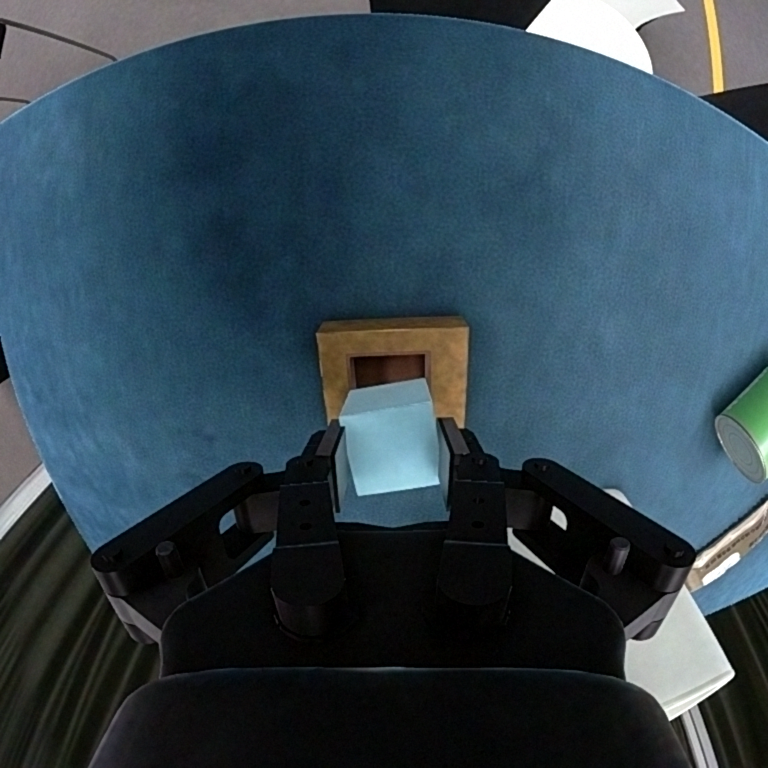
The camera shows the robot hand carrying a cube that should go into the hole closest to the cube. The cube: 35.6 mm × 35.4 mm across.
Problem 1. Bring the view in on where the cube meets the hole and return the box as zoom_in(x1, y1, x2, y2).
zoom_in(300, 280, 530, 510)
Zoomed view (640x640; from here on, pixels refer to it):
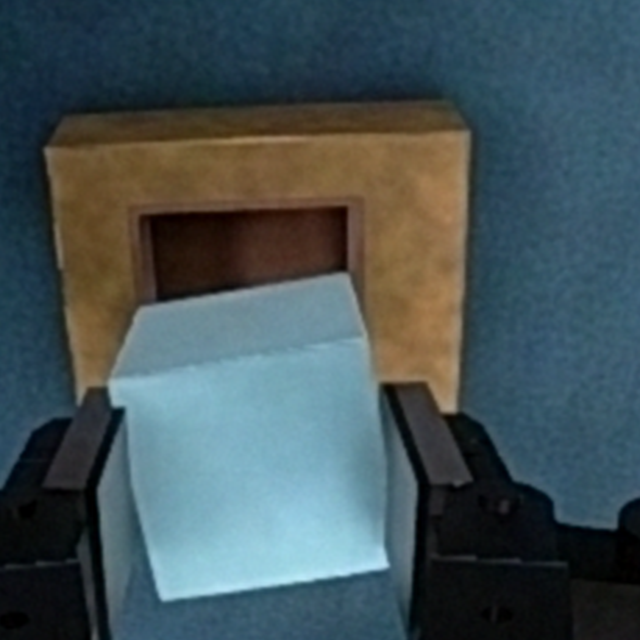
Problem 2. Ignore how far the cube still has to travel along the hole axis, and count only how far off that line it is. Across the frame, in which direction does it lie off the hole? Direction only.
right
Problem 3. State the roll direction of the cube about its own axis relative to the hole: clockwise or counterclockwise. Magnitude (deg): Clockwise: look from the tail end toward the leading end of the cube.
7.8° counterclockwise
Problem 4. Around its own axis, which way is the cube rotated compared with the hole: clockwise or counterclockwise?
Counterclockwise
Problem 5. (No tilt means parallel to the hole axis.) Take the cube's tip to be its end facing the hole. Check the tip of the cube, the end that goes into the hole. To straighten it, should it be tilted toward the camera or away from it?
Toward the camera
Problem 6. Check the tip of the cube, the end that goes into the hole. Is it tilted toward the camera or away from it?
Away from it
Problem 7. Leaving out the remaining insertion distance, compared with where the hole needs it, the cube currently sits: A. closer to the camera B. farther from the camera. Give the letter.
B
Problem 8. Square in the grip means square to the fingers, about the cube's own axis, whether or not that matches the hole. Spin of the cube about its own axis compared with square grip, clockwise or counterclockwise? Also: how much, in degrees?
9.1° counterclockwise
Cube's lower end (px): [260, 387]
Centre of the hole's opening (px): [250, 306]
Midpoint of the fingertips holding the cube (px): [258, 462]
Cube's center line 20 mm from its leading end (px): [259, 432]
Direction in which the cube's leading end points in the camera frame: [0.03, -0.26, 0.97]
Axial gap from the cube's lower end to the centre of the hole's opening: 14.6 mm
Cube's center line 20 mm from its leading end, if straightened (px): [260, 454]
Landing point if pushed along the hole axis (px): [260, 346]
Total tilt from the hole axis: 10.8°
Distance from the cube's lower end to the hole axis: 8.3 mm
